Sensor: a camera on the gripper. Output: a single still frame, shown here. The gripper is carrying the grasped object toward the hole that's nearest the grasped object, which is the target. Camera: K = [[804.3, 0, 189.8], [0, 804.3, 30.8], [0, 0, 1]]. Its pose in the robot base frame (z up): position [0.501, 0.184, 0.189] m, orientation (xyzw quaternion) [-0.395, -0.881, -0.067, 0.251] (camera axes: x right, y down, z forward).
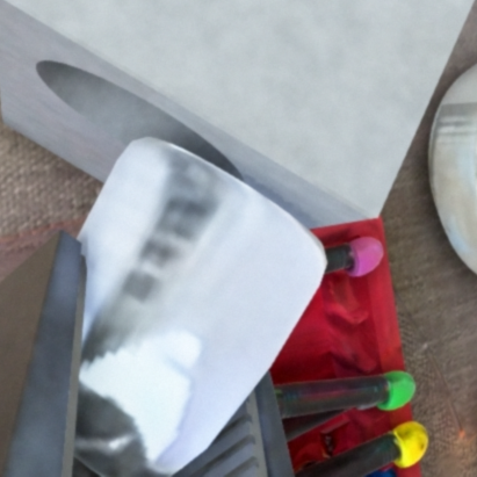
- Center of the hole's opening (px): [138, 127]
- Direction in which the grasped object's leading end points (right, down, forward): [0.52, -0.80, 0.28]
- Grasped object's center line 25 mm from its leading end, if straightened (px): [168, 316]
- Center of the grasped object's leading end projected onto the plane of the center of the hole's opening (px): [235, 187]

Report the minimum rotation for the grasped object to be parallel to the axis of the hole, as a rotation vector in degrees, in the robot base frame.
[1, -4, 1]

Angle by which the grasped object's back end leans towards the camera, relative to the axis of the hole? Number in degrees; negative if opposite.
-4

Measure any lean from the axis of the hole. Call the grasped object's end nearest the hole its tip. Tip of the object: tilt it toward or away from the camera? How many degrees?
Away, 4°

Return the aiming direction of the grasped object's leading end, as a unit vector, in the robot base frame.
[-0.99, -0.11, 0.08]

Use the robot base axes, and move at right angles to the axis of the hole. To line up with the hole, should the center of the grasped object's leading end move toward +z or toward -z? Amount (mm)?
6.2 mm -z

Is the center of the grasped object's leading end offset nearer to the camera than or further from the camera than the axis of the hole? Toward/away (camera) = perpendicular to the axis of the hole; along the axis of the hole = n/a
Further

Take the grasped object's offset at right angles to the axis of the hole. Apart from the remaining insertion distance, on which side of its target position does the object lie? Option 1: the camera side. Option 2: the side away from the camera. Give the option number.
2

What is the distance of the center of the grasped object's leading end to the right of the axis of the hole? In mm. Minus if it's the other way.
21.5

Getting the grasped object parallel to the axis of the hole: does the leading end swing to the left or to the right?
Left
